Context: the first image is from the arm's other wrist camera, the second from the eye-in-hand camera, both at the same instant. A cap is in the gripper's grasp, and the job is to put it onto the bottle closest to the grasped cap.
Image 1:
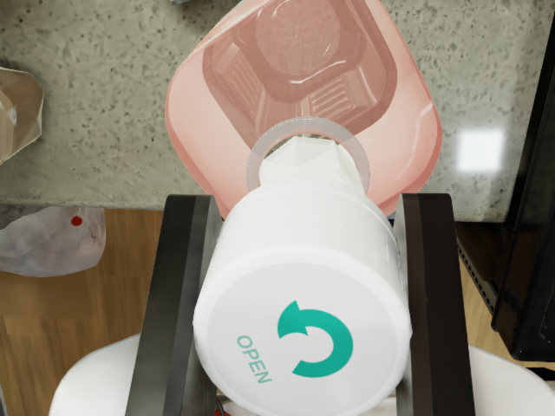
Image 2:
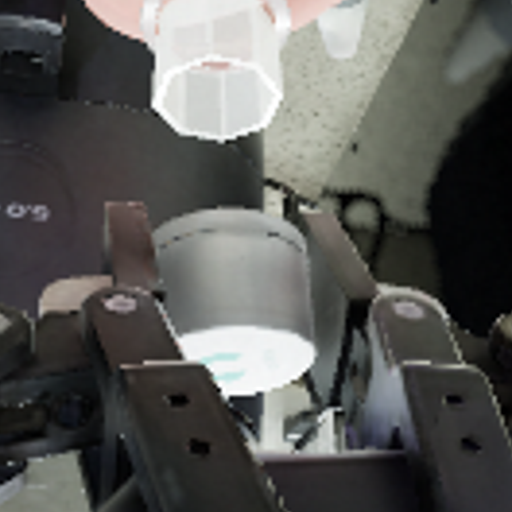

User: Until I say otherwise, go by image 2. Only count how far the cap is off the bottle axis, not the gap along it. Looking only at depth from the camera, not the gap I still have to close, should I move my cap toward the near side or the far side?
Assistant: Toward the near side.

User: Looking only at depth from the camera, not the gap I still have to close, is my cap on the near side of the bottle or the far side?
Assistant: It's on the far side.

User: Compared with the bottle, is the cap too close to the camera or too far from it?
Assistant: Too far

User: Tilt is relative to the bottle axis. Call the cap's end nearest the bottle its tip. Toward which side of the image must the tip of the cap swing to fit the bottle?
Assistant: Right
